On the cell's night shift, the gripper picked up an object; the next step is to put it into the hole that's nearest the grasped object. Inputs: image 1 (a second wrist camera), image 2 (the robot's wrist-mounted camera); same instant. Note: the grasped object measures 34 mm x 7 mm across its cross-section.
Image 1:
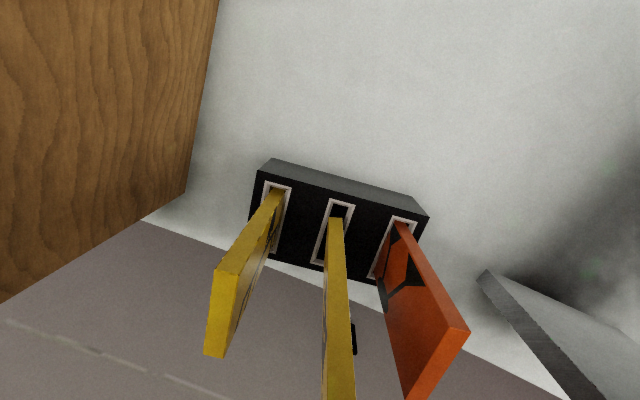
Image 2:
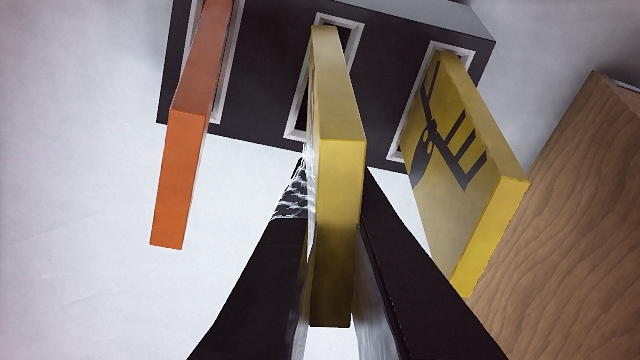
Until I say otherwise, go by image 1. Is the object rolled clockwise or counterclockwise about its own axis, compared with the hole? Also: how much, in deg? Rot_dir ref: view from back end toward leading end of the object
11 degrees counterclockwise

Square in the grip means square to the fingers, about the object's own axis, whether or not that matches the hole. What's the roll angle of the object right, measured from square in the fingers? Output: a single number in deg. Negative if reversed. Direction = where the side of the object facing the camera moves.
1

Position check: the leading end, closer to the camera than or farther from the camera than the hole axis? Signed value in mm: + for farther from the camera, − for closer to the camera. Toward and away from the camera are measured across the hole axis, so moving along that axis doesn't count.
2.1

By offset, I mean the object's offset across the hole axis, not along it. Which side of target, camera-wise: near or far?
Far.

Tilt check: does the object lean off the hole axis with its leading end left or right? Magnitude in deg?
1 degree left

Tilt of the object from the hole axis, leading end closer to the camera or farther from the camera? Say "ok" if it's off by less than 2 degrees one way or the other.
Closer
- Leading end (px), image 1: (332, 243)
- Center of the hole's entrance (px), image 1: (331, 235)
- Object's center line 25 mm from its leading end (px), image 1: (333, 280)
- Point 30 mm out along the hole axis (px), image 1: (331, 269)
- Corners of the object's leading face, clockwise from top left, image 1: (328, 216), (342, 217), (336, 267), (323, 266)
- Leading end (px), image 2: (320, 84)
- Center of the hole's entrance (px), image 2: (321, 83)
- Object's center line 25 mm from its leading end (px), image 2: (323, 110)
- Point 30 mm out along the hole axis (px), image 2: (327, 133)
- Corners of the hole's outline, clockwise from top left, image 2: (320, 19), (356, 28), (322, 140), (290, 134)
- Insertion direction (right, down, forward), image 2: [-0.04, -0.55, 0.83]
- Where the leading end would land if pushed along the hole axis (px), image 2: (319, 77)
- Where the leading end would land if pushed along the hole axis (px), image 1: (332, 238)
